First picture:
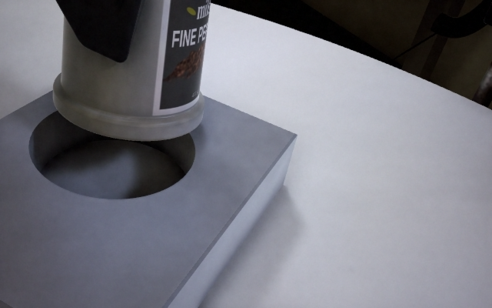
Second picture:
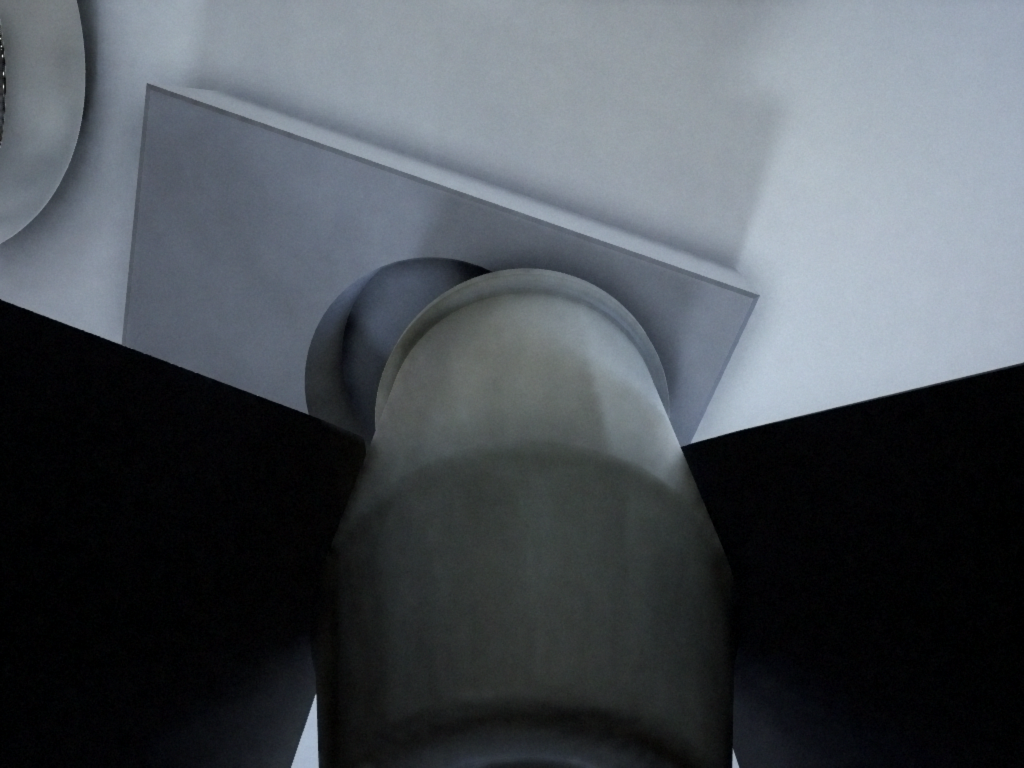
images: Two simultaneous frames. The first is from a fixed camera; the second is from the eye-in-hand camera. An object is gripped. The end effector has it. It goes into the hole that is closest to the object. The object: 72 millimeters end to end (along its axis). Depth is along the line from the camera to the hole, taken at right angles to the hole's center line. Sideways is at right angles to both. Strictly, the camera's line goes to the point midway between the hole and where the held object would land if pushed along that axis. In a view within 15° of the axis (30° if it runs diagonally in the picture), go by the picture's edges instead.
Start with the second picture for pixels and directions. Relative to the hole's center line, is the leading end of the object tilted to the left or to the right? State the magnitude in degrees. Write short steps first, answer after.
Leading end at (521, 411)
50 mm back along its center line: (531, 628)
If it were straight, that would be at (450, 619)
The difference has a component of 75.3 px to the right
At about 10.89 px/mm, that's 75.3 / 10.89 = 6.9 mm
Its tail end leans asin(6.9 / 50) = 8° that way, so its leading end points to the left
=> left, 8°
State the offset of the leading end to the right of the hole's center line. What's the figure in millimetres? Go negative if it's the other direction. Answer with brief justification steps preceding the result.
Leading end at (521, 411), hole at (436, 401)
Gap along the axis ≈ 3.9 mm
Pushed straight in, it lands at (524, 402)
Its miss has a component of 79.2 px to the right
Scale that way ≈ 5.97 px/mm
Offset = 79.2 / 5.97 = 13.3 mm
=> +13.3
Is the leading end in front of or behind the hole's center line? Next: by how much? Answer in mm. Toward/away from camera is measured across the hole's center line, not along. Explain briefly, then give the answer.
The second picture: leading end at (521, 411), hole at (436, 401)
The first picture: leading end at (130, 106), hole at (115, 143)
Let g be the gap along the axis, d the offset away from the second picture's camera, and s the offset to the right in the second picture
s ≈ 13.3 mm
In the second picture it looks -6.1 mm out along the axis: 0.44 g + 0.89 d - 0.12 s = -6.1
In the first picture it looks 12.0 mm out along the axis: 0.78 g - 0.45 d + 0.43 s = 12.0
Solving: g = 4.0 mm, d = -7.0 mm
=> in front, 7.0 mm
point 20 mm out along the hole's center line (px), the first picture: (115, 86)
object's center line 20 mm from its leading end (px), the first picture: (135, 46)
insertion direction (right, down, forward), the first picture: [-0.17, 0.77, 0.61]
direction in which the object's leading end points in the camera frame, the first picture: [-0.20, 0.85, 0.49]
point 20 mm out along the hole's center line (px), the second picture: (401, 452)
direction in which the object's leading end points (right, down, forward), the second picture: [0.00, -0.36, 0.93]
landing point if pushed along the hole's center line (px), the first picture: (130, 116)
